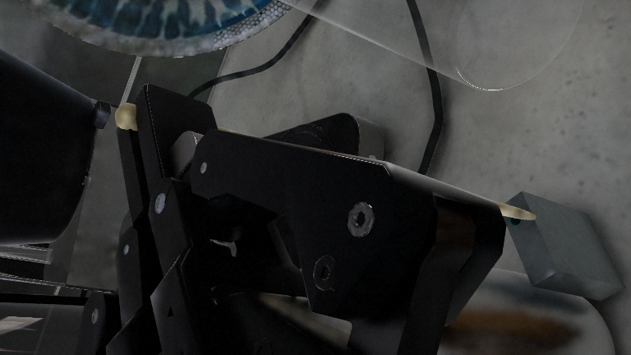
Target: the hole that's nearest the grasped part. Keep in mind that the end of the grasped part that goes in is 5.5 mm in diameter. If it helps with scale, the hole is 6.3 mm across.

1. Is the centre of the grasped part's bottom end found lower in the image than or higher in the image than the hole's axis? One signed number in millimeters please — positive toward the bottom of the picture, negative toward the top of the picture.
-3.7
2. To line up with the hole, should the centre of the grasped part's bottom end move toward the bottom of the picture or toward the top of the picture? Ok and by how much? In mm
3.7 mm down
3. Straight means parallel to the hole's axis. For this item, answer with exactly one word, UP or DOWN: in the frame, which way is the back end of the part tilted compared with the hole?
DOWN
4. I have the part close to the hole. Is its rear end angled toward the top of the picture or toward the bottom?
Bottom
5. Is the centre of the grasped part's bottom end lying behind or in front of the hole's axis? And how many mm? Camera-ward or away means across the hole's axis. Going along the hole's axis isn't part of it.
10.9 mm in front
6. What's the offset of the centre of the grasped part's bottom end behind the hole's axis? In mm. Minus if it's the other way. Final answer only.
-10.9
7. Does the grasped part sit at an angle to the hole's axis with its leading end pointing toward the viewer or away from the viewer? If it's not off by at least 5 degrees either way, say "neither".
Away
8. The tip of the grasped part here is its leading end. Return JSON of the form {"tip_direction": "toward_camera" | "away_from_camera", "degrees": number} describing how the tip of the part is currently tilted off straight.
{"tip_direction": "away_from_camera", "degrees": 8}
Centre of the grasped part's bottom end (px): (534,217)
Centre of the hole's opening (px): (515,219)
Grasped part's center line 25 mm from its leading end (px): (508,210)
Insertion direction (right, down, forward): [0.80, 0.23, 0.55]
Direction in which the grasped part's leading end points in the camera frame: [0.73, 0.16, 0.67]
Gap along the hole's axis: 0.7 mm
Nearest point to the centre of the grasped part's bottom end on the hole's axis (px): (514,219)
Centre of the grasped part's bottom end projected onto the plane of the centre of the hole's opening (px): (535,217)
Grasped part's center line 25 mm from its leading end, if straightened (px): (502,207)
